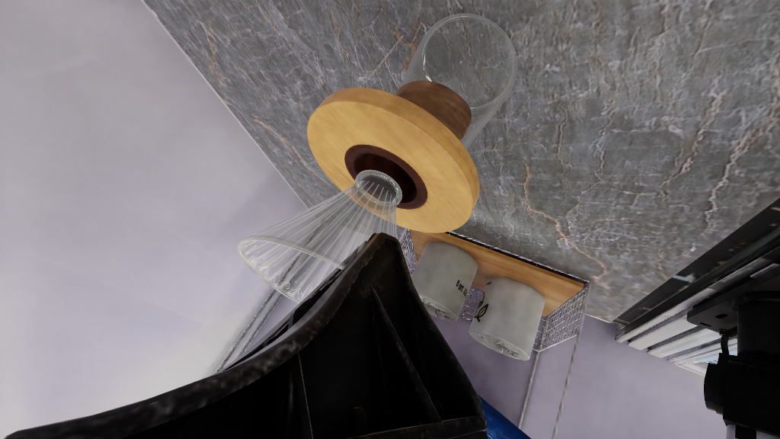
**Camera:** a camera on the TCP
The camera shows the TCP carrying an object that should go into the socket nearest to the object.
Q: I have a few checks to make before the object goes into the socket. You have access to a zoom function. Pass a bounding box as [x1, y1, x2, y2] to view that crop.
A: [290, 90, 480, 280]
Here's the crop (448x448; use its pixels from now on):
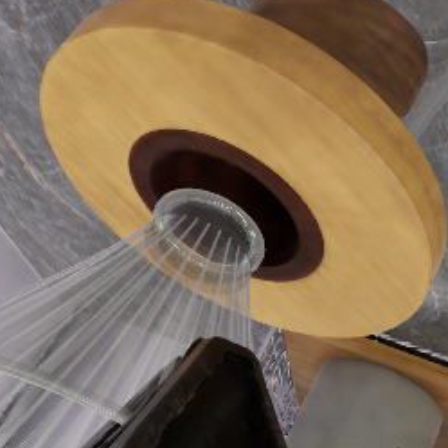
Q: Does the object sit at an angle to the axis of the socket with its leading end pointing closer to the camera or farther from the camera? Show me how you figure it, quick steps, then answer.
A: If it were straight, the object would be seen about 62° from end-on
It's seen about 53° from end-on
Its back end leans 62 - 53 = 9° closer to the camera, so its leading end points farther from the camera
=> Farther
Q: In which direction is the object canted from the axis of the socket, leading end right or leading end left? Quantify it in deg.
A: 3 degrees left
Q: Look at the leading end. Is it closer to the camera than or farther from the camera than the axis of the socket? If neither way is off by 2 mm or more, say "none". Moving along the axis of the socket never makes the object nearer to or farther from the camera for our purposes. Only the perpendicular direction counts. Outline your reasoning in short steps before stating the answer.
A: Leading end at x=210, y=231, socket at x=222, y=213
Gap along the axis ≈ 5.1 mm
Pushed straight in, it lands at x=218, y=218
Its miss has a component of 6.4 px farther from the camera
Scale that way ≈ 1.73 px/mm
Offset = 6.4 / 1.73 = 3.7 mm
=> Farther
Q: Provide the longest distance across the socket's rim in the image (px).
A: 167
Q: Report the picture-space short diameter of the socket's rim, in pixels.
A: 82
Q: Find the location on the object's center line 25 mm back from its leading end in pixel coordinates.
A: x=174, y=298
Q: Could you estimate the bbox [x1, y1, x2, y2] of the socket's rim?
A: [150, 151, 297, 266]
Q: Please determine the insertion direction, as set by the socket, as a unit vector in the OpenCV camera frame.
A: [0.46, -0.79, 0.40]
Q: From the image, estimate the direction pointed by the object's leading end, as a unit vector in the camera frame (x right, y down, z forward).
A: [0.36, -0.76, 0.54]
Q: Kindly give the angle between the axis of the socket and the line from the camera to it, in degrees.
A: 61
